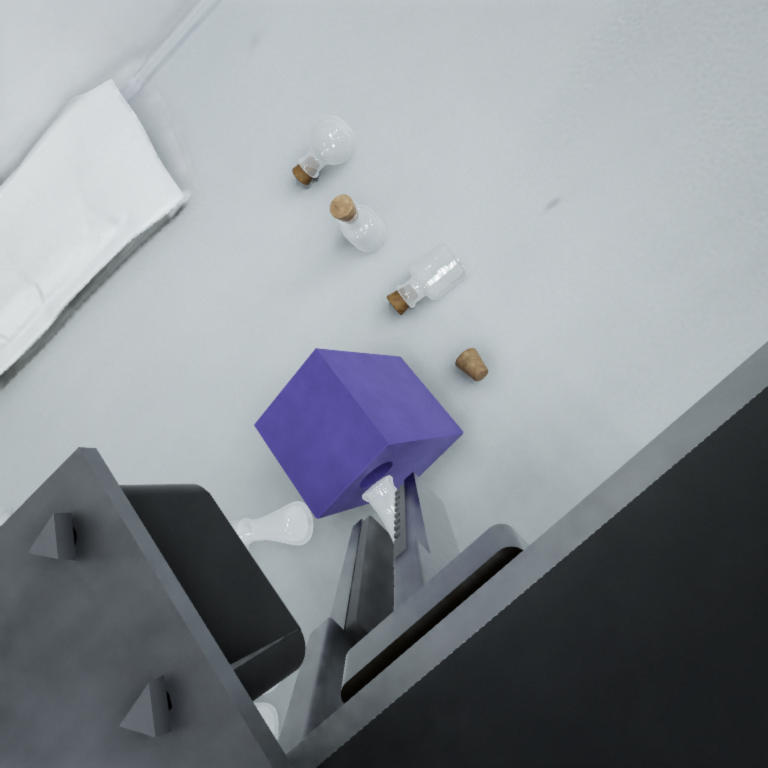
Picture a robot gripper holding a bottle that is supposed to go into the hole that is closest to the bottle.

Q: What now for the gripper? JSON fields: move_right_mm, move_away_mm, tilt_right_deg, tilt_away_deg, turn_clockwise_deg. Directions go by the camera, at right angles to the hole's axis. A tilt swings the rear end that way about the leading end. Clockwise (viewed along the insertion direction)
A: {"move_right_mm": 1.9, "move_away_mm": 3.4, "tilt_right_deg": 0, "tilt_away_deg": -7, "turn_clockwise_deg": 0}

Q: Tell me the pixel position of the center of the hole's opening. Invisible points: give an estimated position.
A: (376, 474)

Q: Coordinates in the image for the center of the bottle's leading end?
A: (375, 485)

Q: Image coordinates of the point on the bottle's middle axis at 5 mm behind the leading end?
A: (385, 499)

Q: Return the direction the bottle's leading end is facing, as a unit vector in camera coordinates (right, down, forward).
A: [-0.60, -0.76, 0.26]

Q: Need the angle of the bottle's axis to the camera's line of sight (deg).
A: 83°

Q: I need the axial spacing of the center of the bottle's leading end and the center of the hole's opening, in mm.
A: 3 mm

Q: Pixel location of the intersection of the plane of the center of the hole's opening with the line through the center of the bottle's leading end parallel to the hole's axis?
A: (369, 476)
